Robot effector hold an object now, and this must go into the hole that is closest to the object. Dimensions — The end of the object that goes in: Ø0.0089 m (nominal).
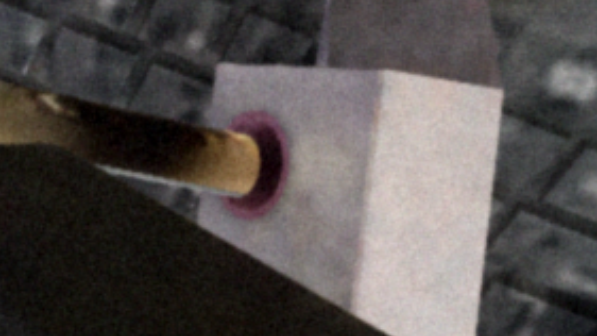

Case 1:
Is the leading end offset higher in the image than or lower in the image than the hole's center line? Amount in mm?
Lower, 0.4 mm
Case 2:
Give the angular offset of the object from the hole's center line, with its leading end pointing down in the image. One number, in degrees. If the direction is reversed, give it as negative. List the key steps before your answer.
Leading end at (241, 166)
30 mm back along its center line: (56, 127)
If it were straight, that would be at (61, 143)
The difference has a component of 14.9 px up in the image
At about 7.56 px/mm, that's 14.9 / 7.56 = 2.0 mm
Its tail end leans asin(2.0 / 30) = 4° that way, so its leading end points down in the image
=> 4
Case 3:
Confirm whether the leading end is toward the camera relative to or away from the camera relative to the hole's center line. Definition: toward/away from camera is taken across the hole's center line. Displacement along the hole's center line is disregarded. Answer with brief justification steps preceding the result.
Leading end at (241, 166), hole at (250, 164)
Gap along the axis ≈ 4.1 mm
Pushed straight in, it lands at (263, 169)
Its miss has a component of 13.4 px toward the camera
Scale that way ≈ 4.69 px/mm
Offset = 13.4 / 4.69 = 2.9 mm
=> Toward
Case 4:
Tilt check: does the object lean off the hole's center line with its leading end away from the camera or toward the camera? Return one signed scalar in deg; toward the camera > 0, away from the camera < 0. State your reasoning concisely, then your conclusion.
If it were straight, the object would be seen about 50° from end-on
It's seen about 54° from end-on
Its tail end leans 54 - 50 = 4° away from the camera, so its leading end points toward the camera
=> 4
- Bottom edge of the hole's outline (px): (245, 211)
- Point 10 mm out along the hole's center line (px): (195, 157)
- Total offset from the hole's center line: 2.9 mm
